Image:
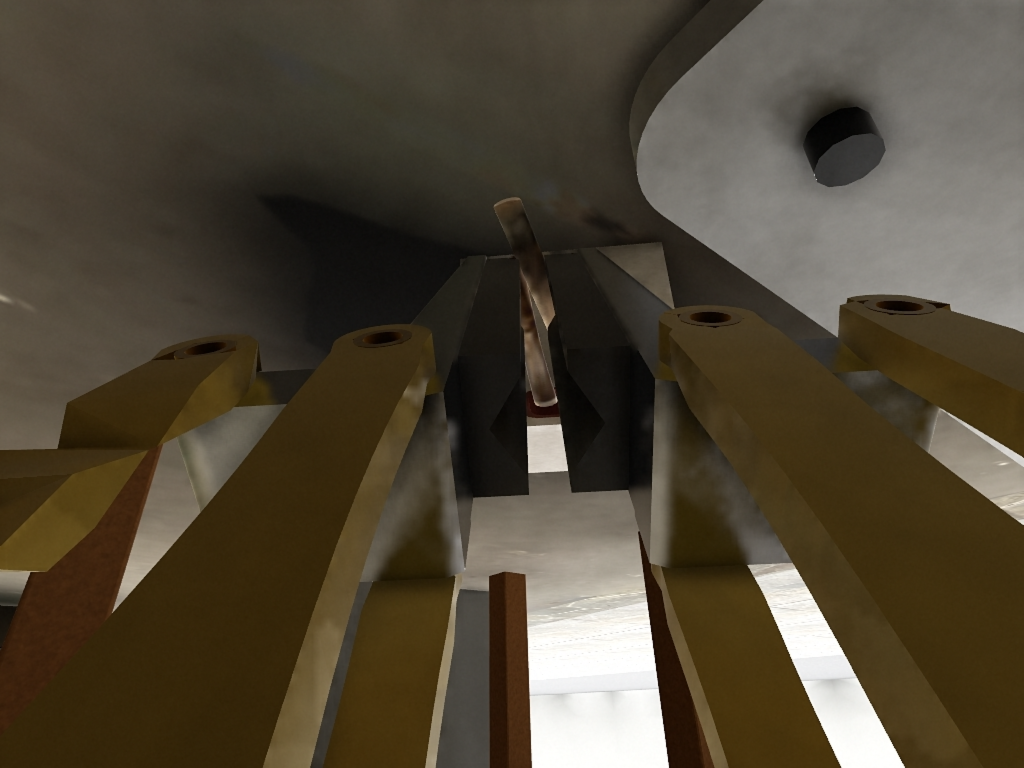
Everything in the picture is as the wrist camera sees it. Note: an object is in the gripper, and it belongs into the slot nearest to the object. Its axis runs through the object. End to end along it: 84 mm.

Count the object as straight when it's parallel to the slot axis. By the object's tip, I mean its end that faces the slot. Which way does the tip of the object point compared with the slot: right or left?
Right
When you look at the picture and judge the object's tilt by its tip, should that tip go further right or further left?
The tip should go further left.
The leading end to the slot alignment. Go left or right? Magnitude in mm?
0.3 mm right
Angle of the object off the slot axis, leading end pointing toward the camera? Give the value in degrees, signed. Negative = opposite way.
1
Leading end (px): x=568, y=399
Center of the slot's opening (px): x=569, y=400
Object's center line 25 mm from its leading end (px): x=554, y=359
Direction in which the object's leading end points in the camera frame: [0.25, 0.49, 0.83]
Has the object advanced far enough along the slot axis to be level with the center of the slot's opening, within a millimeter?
Yes
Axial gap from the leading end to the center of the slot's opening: 0.6 mm
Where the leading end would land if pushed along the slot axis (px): x=568, y=400
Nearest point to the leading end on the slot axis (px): x=569, y=399
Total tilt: 9°
